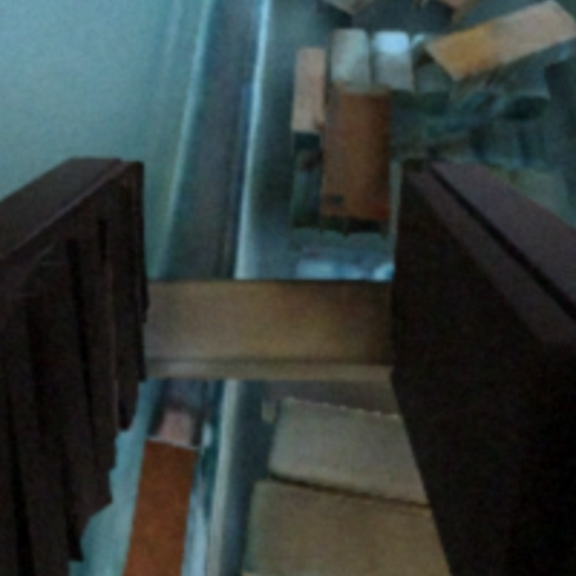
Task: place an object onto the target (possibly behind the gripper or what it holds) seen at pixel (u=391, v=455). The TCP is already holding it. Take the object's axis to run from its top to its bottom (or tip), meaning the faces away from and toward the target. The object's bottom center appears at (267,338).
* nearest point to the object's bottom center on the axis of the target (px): (400,441)

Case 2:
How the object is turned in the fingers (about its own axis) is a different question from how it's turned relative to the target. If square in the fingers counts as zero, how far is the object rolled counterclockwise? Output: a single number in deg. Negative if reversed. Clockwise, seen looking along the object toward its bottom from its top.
1

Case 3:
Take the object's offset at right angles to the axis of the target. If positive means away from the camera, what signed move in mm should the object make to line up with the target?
-8.5 mm

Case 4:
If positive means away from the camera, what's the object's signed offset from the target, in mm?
+8.5 mm
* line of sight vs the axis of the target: 17 degrees
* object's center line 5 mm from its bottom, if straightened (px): (267,323)

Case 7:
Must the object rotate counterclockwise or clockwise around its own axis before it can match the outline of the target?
clockwise

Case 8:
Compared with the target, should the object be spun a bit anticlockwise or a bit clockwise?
clockwise
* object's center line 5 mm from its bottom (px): (267,323)
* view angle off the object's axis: 22 degrees
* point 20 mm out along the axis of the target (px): (420,412)
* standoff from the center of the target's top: 7.3 mm
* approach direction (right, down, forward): [0.03, 0.51, 0.86]
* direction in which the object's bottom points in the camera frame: [0.03, 0.51, 0.86]
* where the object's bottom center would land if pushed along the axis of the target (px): (267,357)
